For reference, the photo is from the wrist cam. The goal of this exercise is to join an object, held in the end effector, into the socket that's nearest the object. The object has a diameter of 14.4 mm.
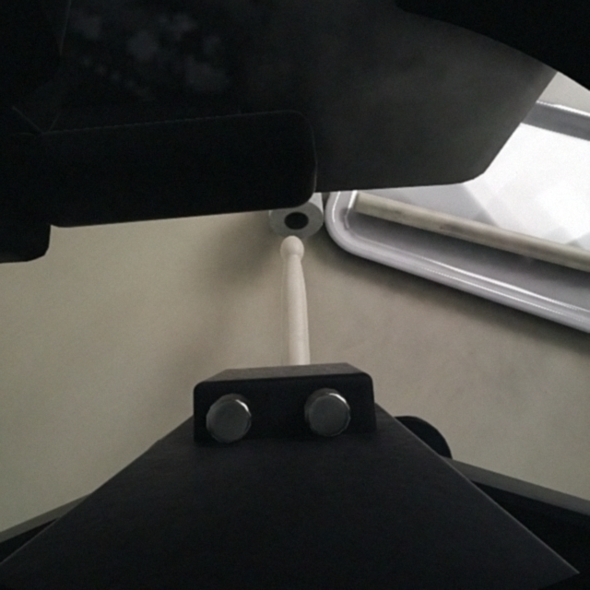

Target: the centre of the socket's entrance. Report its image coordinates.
[296, 221]

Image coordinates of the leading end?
[291, 238]

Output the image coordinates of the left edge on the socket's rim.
[285, 221]

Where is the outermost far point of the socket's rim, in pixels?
[296, 229]

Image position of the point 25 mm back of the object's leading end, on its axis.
[292, 270]

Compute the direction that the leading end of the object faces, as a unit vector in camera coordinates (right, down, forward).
[-0.03, -0.86, 0.50]

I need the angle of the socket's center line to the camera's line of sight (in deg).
45°

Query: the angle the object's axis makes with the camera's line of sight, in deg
49°

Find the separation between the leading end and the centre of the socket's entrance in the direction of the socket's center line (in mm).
14.5 mm

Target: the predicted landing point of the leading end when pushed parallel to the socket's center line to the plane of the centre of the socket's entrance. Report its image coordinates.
[291, 221]

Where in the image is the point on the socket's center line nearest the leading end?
[297, 237]
